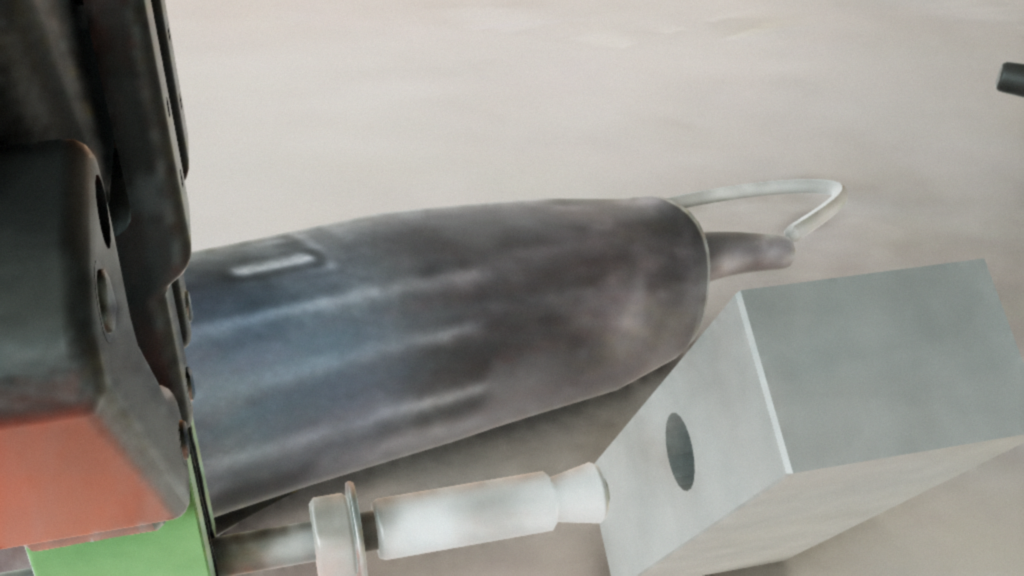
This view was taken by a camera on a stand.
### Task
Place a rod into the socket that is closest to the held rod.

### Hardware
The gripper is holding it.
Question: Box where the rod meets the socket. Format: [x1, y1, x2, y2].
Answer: [350, 116, 810, 576]
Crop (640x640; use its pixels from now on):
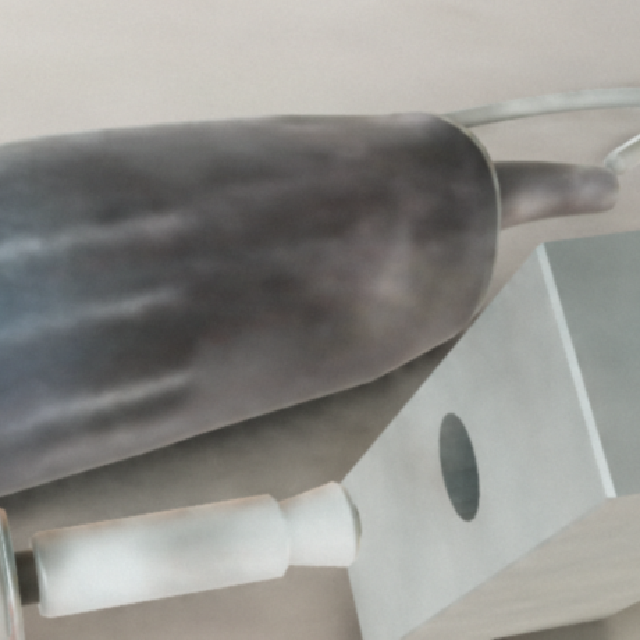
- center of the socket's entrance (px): (458, 467)
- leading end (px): (355, 521)
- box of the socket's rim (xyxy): [439, 412, 479, 522]
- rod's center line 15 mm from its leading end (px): (232, 542)
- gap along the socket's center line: 0.016 m
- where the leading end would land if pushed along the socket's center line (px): (485, 499)

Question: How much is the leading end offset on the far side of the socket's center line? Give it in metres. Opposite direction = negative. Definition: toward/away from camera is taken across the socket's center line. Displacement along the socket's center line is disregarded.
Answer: -0.007

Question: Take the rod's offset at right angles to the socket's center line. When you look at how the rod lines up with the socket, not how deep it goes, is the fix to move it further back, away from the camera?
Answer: Yes
